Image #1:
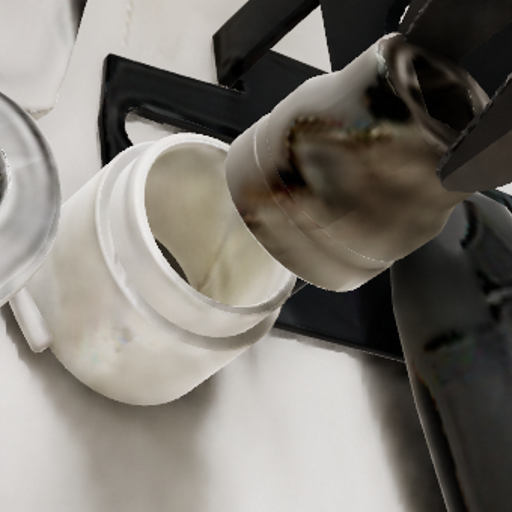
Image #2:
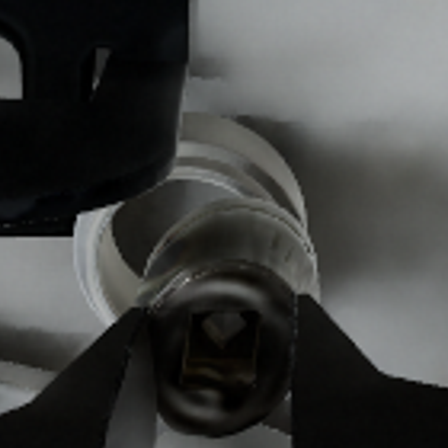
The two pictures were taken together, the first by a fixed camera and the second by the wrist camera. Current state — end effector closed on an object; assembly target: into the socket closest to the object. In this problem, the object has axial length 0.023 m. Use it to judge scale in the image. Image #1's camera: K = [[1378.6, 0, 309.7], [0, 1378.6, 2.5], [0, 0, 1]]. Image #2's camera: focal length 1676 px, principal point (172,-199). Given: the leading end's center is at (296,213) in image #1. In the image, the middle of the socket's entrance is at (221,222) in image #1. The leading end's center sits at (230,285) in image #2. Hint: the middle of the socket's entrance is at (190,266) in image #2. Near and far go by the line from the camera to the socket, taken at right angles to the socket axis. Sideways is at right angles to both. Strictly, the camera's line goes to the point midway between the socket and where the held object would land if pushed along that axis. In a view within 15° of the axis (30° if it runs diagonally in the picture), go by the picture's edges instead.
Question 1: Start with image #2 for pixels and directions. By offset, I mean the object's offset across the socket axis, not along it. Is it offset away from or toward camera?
Toward
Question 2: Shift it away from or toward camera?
Away
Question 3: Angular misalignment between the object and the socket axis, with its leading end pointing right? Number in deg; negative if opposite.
1
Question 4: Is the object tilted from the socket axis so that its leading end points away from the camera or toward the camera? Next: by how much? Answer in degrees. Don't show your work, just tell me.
2 degrees away
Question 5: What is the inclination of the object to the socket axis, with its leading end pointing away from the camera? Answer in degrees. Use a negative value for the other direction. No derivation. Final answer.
2
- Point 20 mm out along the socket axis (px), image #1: (330,127)
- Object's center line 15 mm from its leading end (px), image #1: (388,139)
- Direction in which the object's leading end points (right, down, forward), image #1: [-0.64, 0.59, 0.50]
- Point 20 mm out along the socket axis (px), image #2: (183,336)
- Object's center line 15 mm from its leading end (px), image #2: (225,336)
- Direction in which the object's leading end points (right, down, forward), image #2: [0.06, -0.05, 1.00]
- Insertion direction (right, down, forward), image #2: [0.05, -0.08, 1.00]
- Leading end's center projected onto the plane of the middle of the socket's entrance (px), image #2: (231,250)
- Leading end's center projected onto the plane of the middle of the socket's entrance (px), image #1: (239,261)
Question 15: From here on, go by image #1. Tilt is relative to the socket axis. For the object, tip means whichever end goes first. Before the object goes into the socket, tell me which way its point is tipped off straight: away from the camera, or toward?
Toward
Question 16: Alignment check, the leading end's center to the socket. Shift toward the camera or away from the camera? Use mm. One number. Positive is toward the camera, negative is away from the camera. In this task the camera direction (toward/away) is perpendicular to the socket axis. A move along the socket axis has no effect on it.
-1.9
